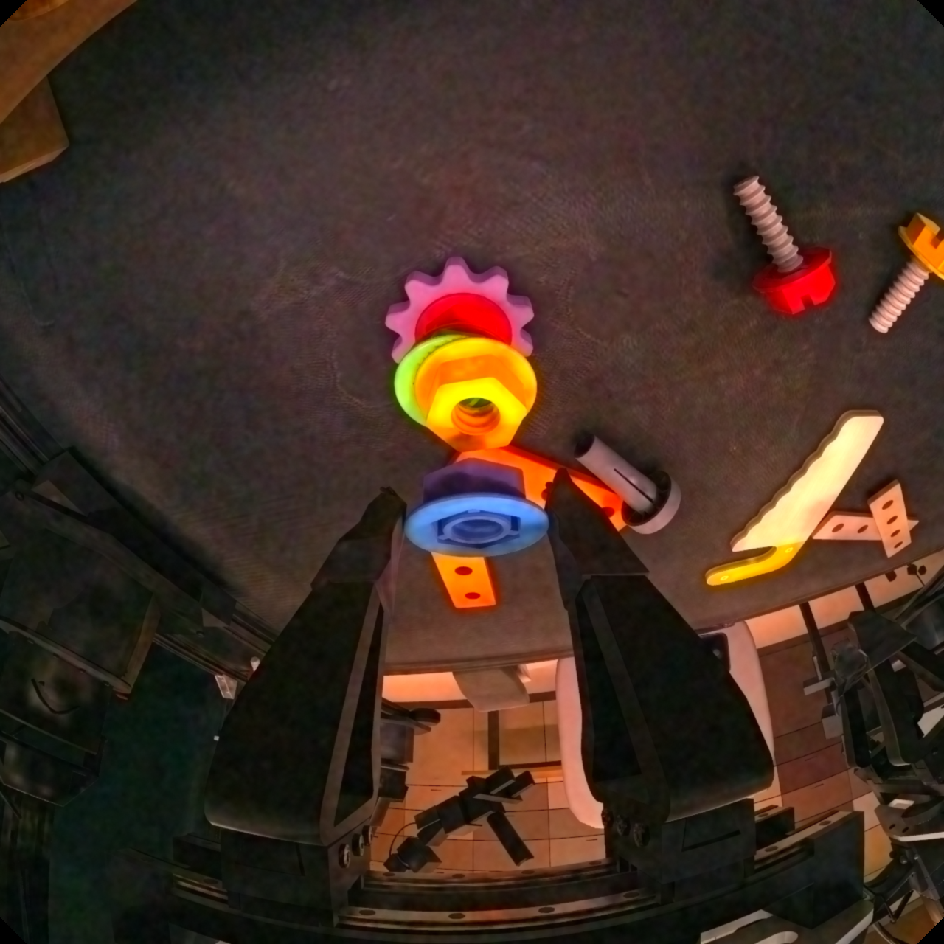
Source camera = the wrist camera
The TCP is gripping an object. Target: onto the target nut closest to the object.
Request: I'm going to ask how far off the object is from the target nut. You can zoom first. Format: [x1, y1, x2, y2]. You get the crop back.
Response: [330, 300, 560, 530]
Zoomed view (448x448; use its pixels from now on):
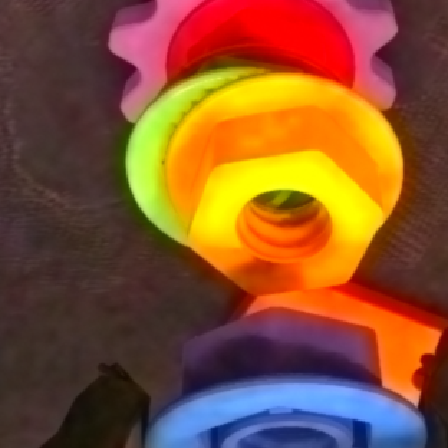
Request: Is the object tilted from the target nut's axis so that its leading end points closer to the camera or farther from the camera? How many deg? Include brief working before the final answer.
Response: If it were straight, the object would be seen about 49° from end-on
It's seen about 61° from end-on
Its back end leans 61 - 49 = 12° farther from the camera, so its leading end points closer to the camera
=> closer, 12°
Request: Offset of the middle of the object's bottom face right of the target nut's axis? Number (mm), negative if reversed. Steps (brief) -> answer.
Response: Leading end at (283, 362), target nut at (283, 228)
Gap along the axis ≈ 15.3 mm
Pushed straight on, it lands at (282, 280)
Its miss has a component of 1.2 px left
Scale that way ≈ 7.3 px/mm
Offset = 1.2 / 7.3 = 0.2 mm
=> -0.2
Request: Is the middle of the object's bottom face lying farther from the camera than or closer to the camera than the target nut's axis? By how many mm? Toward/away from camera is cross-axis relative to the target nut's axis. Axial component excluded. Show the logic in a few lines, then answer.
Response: Leading end at (283, 362), target nut at (283, 228)
Gap along the axis ≈ 15.3 mm
Pushed straight on, it lands at (282, 280)
Its miss has a component of 51.9 px farther from the camera
Scale that way ≈ 5.39 px/mm
Offset = 51.9 / 5.39 = 9.6 mm
=> farther, 9.6 mm
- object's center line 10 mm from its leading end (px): (285, 433)
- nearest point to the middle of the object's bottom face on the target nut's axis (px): (284, 310)
